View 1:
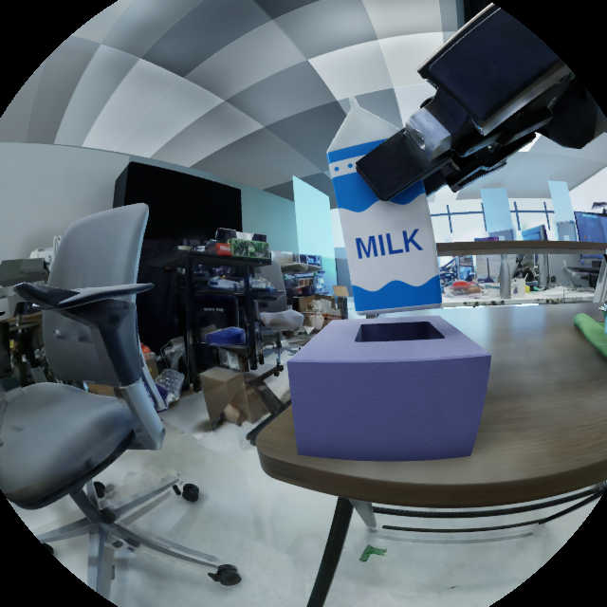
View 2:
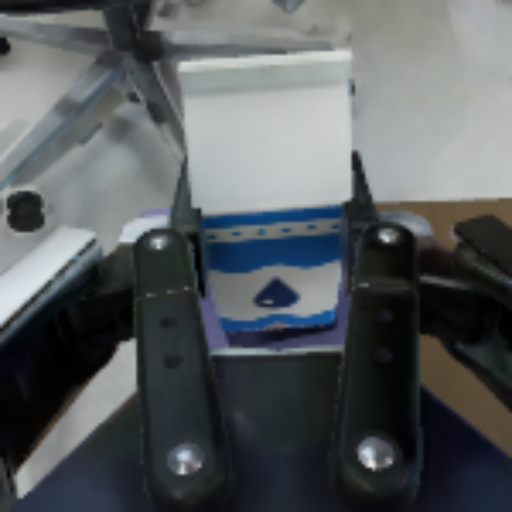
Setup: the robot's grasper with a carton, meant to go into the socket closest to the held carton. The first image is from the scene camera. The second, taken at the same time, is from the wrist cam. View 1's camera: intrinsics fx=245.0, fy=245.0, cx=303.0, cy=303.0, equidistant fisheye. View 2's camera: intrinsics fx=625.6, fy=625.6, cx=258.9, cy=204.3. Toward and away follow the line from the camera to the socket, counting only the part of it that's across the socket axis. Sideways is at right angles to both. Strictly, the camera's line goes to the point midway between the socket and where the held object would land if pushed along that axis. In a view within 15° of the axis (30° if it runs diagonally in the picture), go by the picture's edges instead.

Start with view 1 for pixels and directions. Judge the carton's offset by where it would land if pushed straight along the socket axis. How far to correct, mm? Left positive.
2 mm
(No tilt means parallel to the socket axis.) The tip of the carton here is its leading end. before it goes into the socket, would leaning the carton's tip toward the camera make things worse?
no
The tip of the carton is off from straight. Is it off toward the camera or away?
away
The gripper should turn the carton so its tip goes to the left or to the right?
So the tip goes to the left.
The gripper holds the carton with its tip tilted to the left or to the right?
The tip is tilted to the right.
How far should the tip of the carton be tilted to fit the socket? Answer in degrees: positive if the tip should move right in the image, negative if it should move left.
-4°
